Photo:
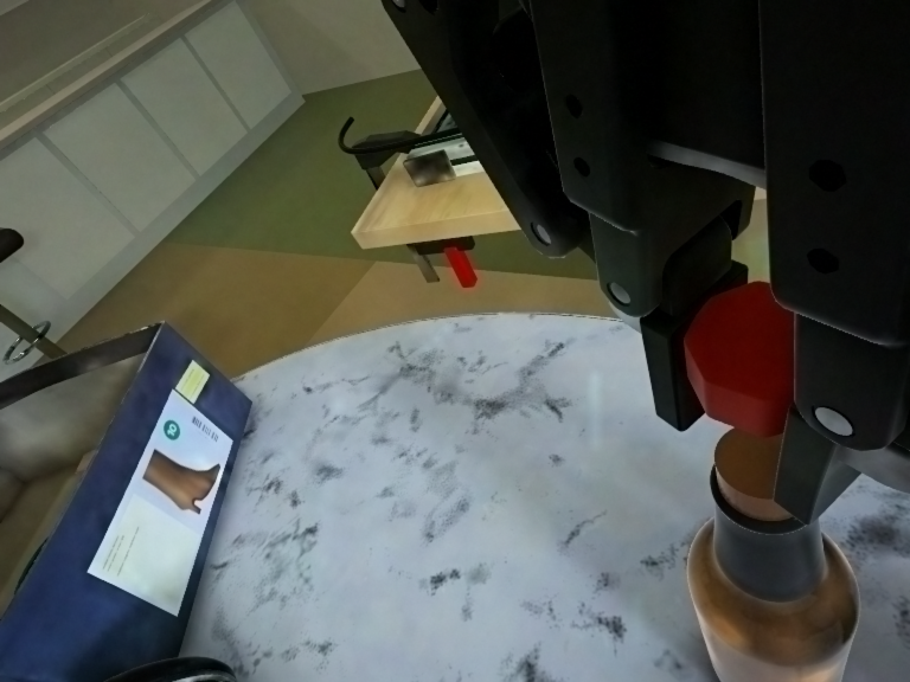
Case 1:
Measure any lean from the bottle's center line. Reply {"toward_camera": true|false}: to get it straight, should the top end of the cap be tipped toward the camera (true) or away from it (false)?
{"toward_camera": false}
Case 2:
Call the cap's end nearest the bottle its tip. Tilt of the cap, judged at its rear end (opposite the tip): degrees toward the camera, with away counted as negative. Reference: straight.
8°
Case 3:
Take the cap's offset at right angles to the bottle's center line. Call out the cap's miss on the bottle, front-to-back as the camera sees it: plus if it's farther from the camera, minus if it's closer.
-4.3 mm
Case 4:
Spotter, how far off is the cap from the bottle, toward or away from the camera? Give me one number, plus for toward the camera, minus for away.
+4.3 mm
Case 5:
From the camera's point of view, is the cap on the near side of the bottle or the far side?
The near side.
